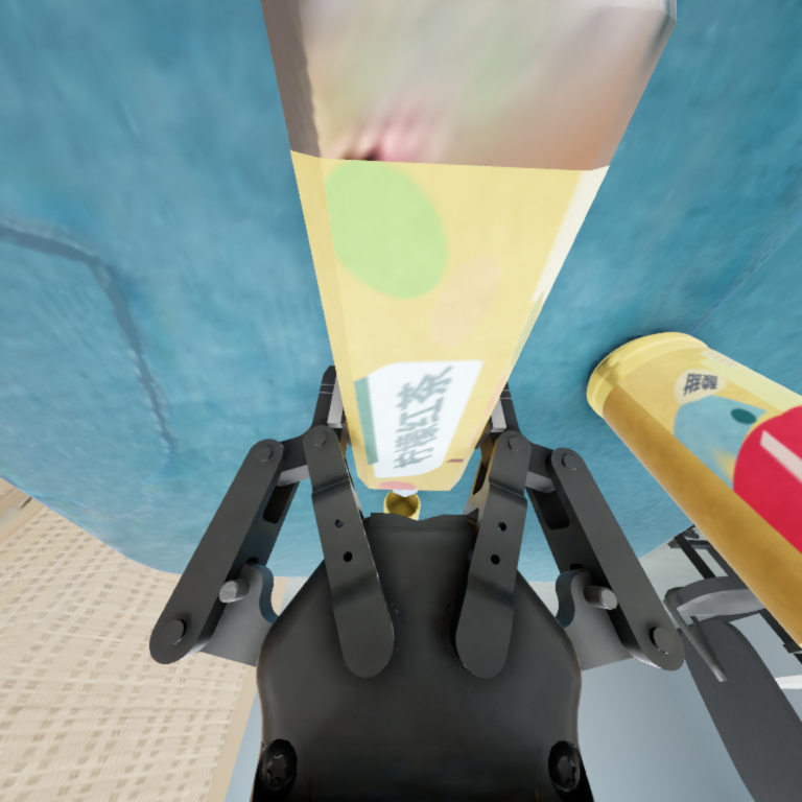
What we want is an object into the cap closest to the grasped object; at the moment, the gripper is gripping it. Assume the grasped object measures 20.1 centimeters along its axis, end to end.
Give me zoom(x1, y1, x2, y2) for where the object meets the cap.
zoom(320, 360, 490, 530)
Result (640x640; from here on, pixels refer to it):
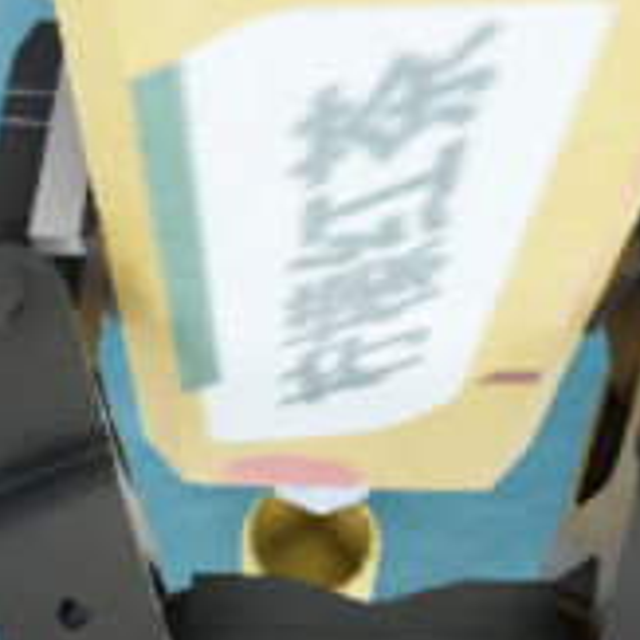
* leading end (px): (321, 454)
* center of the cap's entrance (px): (310, 535)
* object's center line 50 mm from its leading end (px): (335, 324)
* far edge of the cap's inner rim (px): (315, 482)
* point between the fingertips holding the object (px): (356, 47)
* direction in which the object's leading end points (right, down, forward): [-0.03, 0.65, 0.76]
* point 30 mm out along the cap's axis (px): (318, 451)
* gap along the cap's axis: 24.2 mm
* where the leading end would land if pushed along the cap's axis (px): (315, 521)
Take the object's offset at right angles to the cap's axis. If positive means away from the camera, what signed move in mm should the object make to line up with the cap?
-3.3 mm
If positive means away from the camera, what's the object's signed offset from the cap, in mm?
+3.3 mm
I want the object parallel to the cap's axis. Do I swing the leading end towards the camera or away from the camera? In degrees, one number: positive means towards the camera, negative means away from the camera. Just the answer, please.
11
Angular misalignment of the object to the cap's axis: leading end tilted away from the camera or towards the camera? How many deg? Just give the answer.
away, 11°
